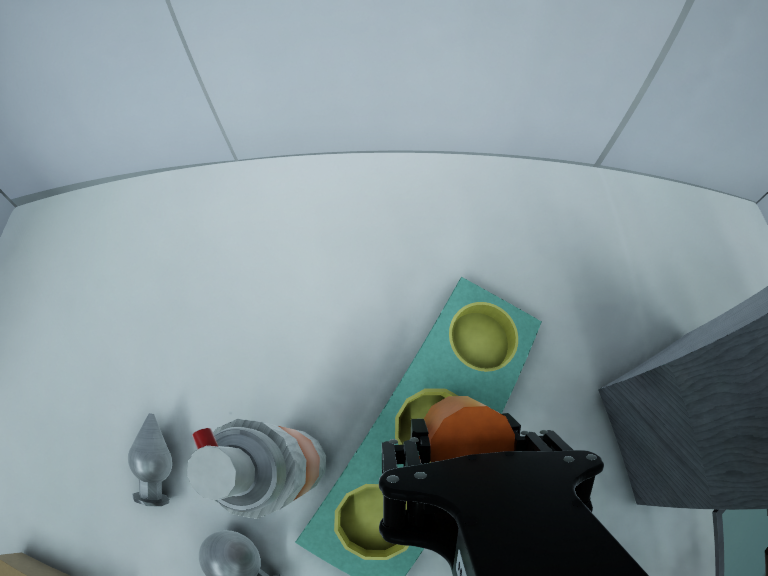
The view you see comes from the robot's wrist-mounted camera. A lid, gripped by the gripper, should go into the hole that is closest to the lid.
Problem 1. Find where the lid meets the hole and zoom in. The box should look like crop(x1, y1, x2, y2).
crop(350, 320, 550, 520)
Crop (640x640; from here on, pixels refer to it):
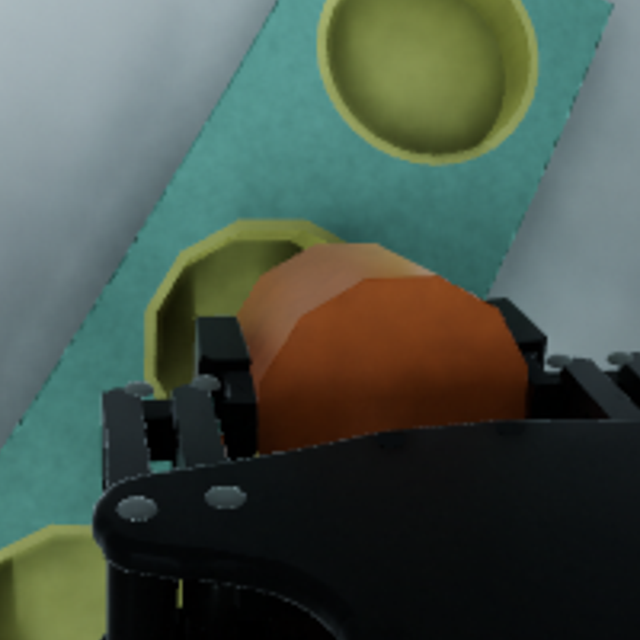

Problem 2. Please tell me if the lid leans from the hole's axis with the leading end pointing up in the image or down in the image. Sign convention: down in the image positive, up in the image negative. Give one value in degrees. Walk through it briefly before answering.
Leading end at [340, 354]
30 mm back along its center line: [380, 395]
If it were straight, that would be at [382, 345]
The difference has a component of 49.4 px down in the image
At about 6.17 px/mm, that's 49.4 / 6.17 = 8.0 mm
Its tail end leans asin(8.0 / 30) = 15° that way, so its leading end points up in the image
=> -15

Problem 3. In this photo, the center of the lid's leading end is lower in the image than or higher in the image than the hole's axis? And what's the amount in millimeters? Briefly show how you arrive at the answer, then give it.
Leading end at [340, 354], hole at [273, 344]
Gap along the axis ≈ 11.8 mm
Pushed straight in, it lands at [327, 357]
Its miss has a component of 15.5 px down in the image
Scale that way ≈ 5.06 px/mm
Offset = 15.5 / 5.06 = 3.1 mm
=> lower, 3.1 mm
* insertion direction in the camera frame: [-0.03, 0.43, 0.90]
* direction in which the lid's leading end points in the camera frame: [-0.01, 0.17, 0.99]
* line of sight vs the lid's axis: 18°
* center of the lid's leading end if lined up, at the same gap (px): [284, 340]
